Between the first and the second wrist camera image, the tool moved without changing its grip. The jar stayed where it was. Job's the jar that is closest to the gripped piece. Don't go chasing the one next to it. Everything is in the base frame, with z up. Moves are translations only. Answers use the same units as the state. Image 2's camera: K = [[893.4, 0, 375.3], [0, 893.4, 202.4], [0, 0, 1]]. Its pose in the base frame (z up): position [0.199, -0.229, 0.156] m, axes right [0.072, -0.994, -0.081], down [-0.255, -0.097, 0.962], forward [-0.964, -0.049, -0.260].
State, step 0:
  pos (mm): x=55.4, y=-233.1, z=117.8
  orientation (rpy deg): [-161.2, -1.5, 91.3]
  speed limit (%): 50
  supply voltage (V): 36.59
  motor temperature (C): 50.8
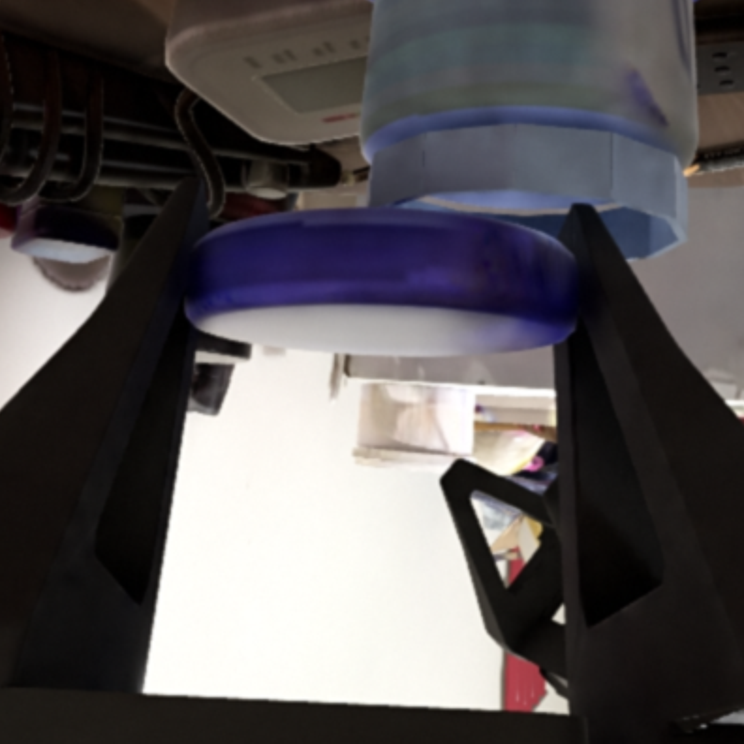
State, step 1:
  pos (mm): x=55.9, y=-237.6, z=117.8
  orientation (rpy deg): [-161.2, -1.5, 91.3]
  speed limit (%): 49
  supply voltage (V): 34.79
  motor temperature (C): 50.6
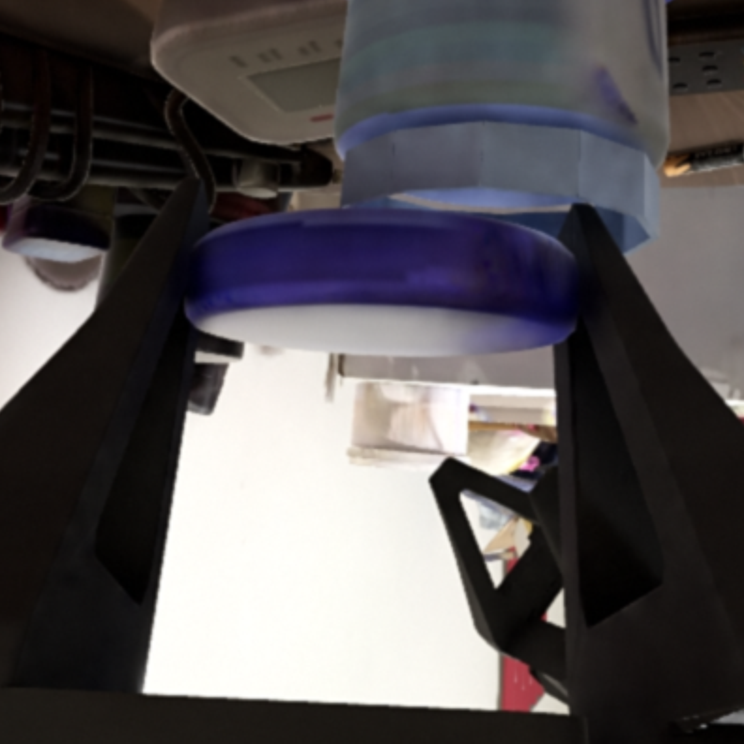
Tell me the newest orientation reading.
[-161.2, -1.5, 91.3]
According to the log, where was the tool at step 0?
x=55.4, y=-233.1, z=117.8
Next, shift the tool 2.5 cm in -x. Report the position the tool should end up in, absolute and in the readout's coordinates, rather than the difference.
x=30.9, y=-237.6, z=117.8
